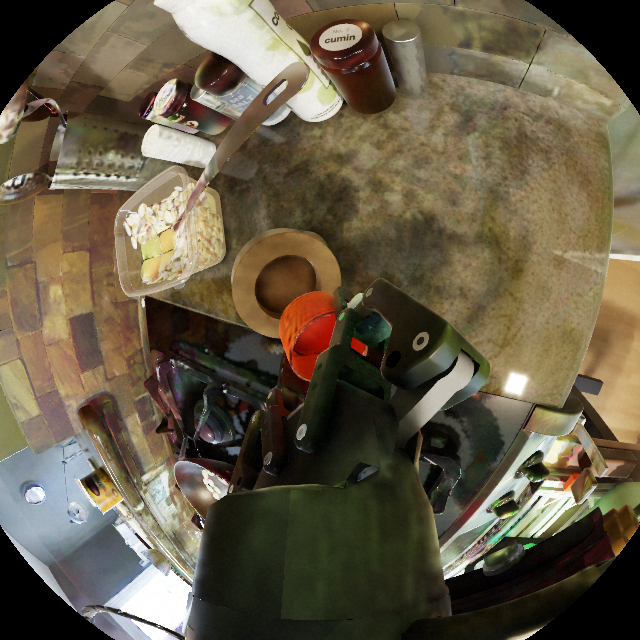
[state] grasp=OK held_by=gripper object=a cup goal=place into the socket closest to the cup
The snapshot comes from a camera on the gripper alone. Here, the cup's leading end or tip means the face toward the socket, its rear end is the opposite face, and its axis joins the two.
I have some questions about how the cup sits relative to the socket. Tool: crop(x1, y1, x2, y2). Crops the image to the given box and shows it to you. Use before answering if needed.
crop(230, 200, 410, 380)
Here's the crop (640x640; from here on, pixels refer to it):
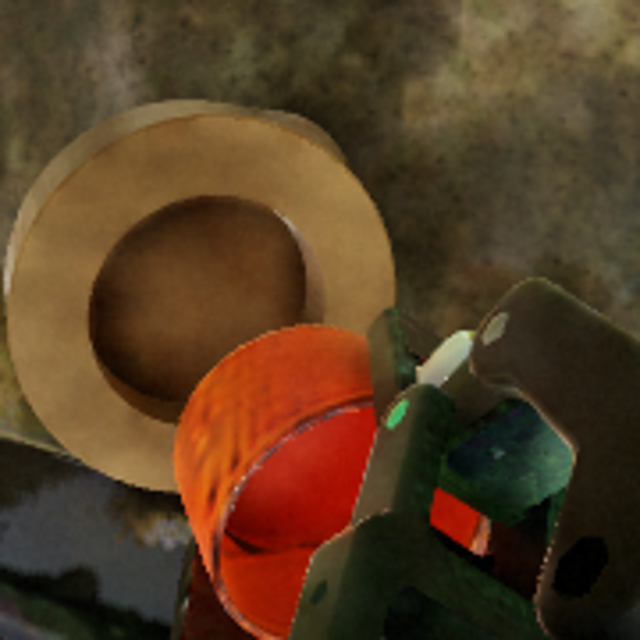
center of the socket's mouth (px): (210, 315)
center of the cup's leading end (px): (293, 436)
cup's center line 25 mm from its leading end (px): (339, 505)
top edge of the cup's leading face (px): (295, 323)
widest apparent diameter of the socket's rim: 244 px
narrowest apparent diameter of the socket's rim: 224 px
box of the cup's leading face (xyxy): [172, 323, 405, 538]
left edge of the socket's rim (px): (88, 331)
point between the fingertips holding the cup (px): (327, 446)
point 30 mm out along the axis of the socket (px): (246, 366)
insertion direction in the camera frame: [-0.32, -0.42, 0.85]
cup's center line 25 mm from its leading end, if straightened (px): (335, 497)
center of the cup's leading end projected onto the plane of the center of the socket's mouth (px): (260, 389)

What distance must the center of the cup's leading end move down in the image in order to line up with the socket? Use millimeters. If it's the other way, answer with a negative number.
-19

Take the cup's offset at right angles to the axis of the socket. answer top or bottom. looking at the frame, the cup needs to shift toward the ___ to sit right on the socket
top

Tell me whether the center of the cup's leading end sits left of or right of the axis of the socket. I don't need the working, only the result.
right

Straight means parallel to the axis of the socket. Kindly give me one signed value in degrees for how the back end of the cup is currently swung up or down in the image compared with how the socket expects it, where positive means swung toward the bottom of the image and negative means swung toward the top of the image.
+4°

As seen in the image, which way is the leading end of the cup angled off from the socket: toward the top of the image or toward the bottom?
top

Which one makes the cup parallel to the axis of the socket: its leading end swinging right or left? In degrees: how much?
right, 2°
